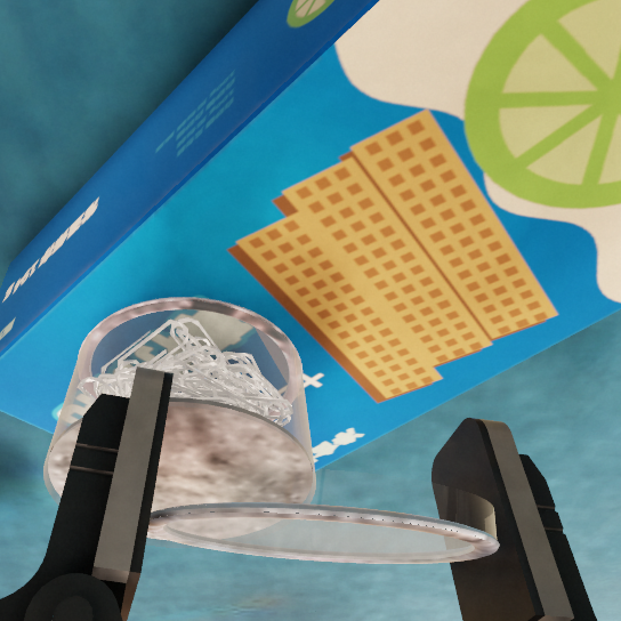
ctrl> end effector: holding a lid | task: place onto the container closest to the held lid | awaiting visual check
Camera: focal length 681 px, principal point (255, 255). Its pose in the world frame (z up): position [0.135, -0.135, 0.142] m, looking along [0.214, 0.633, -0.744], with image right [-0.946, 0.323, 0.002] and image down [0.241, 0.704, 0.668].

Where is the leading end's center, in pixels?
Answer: (316, 505)

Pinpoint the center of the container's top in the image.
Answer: (181, 480)

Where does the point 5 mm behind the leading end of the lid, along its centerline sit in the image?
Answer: (315, 535)

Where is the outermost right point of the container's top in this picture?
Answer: (316, 481)

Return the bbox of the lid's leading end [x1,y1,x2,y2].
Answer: [147, 467, 492, 530]

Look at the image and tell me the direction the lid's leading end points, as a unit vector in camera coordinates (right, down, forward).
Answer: [0.07, -0.87, 0.48]

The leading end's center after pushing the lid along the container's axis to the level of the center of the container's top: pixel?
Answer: (310, 424)

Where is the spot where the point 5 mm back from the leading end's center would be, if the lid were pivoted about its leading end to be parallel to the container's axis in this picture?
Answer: (318, 532)

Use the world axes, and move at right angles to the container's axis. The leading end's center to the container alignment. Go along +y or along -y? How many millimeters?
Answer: +y, 11.1 mm

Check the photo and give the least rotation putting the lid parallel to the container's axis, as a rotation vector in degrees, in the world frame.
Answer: [17, -10, 0]

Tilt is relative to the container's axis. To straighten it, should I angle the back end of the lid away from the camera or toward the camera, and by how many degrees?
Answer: Toward the camera, 19 degrees

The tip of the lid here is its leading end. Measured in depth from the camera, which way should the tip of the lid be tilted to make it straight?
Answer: Away from the camera

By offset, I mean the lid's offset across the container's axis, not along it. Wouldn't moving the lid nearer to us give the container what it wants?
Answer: No

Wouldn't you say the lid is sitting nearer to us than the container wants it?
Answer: Yes

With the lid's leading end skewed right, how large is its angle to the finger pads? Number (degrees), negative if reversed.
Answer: -1

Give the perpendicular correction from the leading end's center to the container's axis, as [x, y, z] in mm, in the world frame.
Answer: [32.1, 11.1, 0.0]

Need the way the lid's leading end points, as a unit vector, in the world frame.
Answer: [-0.17, -0.29, -0.94]

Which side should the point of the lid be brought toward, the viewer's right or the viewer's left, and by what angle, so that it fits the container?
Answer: The viewer's left, 4°

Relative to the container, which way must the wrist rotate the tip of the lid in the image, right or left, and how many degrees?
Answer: Left, 4 degrees

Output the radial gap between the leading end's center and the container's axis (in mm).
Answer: 34.0 mm
